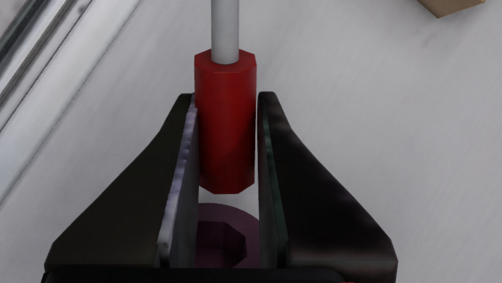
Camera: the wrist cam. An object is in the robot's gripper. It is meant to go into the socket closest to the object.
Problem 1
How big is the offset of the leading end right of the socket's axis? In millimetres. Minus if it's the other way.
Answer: 1.9
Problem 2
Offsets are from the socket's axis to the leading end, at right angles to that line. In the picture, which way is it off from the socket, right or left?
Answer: right
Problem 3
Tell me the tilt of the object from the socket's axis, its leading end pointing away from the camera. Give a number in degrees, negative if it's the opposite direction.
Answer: -3
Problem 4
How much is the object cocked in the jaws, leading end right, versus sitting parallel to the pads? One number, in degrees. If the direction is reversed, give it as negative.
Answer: -1
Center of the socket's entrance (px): (212, 244)
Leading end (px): (225, 177)
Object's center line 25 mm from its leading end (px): (225, 107)
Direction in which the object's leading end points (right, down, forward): [0.00, 0.92, 0.38]
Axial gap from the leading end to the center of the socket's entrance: 28.0 mm
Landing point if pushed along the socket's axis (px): (217, 245)
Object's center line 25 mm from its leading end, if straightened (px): (232, 110)
